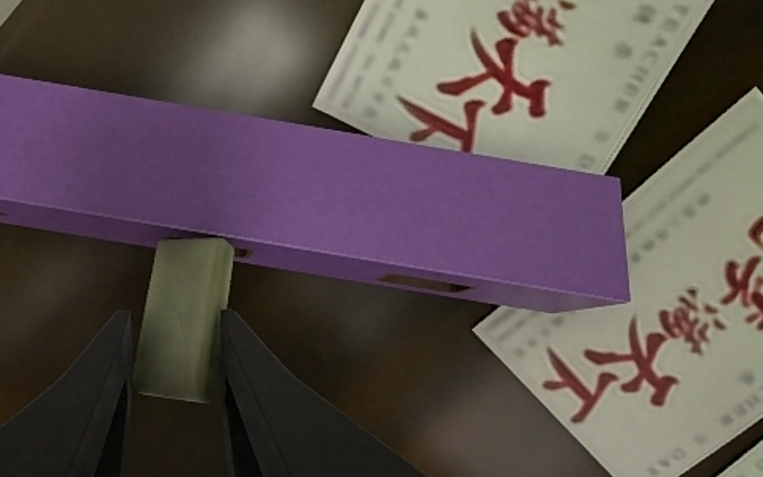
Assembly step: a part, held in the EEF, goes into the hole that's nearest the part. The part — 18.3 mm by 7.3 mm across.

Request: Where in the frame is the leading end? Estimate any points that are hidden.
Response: [196, 242]

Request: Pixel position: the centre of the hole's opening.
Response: [207, 247]

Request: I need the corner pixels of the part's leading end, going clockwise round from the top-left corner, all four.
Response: [156, 237], [225, 235], [236, 247], [170, 248]

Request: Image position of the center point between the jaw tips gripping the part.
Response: [175, 331]

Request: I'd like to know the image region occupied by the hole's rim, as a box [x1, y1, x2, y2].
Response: [168, 237, 249, 258]

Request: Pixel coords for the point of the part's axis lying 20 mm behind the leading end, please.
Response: [182, 324]

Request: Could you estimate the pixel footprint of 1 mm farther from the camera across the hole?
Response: 0.9

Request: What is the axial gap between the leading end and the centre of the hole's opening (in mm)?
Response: 1.4

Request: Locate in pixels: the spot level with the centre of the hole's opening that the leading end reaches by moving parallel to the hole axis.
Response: [196, 237]

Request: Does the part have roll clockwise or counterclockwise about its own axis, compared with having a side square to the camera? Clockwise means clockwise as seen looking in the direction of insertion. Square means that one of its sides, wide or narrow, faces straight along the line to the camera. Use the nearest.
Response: counterclockwise

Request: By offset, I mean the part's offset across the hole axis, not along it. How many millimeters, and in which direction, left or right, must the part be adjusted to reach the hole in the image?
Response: 3.1 mm, right

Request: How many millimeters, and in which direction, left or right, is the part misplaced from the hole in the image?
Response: 3.1 mm, left

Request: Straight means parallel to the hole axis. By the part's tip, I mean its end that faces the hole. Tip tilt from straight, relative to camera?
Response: 6° away from the camera.

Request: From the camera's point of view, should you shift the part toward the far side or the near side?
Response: The far side

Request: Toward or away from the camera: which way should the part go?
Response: Away from the camera

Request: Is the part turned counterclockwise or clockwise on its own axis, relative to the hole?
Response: counterclockwise

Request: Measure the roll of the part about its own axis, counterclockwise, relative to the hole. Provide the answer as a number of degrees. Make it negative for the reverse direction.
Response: 31

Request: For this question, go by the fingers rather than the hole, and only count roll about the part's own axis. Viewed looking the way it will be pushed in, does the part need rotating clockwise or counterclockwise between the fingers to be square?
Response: clockwise

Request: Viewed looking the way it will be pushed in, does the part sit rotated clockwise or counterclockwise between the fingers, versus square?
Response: counterclockwise

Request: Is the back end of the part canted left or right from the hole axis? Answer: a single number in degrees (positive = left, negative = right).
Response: 0
